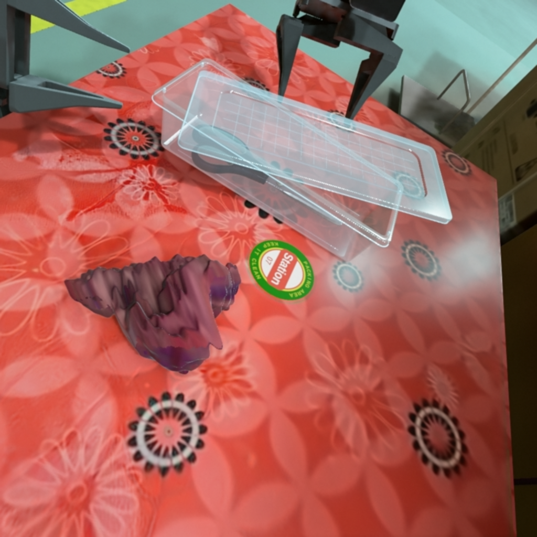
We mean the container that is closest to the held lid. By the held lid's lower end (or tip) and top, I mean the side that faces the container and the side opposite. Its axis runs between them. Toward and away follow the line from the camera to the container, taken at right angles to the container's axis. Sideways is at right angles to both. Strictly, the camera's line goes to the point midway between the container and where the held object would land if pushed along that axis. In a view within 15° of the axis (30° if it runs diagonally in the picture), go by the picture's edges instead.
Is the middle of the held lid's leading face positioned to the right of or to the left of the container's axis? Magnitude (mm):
32.1 mm right
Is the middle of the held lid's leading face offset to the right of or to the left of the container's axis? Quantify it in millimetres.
32.1 mm right
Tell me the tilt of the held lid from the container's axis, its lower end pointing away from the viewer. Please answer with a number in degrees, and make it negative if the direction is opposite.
3.5
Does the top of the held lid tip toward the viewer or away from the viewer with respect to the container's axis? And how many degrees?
3.5° toward
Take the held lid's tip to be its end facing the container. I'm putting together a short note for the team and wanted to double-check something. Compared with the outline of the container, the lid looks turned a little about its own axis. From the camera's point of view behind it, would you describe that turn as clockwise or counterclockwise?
Counterclockwise
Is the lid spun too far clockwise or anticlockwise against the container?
anticlockwise
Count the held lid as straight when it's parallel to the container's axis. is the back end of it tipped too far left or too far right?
left
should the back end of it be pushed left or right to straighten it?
right
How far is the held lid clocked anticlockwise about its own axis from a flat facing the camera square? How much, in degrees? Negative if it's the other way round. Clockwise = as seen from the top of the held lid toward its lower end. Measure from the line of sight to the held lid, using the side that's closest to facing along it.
19.0
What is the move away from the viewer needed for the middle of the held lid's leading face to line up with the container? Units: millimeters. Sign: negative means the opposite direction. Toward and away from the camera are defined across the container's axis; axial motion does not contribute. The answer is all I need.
0.0
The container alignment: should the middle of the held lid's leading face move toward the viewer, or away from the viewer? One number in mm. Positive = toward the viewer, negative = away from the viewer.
0.0
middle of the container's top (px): [292, 144]
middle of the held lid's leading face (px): [324, 149]
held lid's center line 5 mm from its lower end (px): [326, 145]
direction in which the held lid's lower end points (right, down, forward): [-0.29, 0.49, 0.82]
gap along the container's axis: 15.0 mm
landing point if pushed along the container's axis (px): [317, 160]
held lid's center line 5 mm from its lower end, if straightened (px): [326, 145]
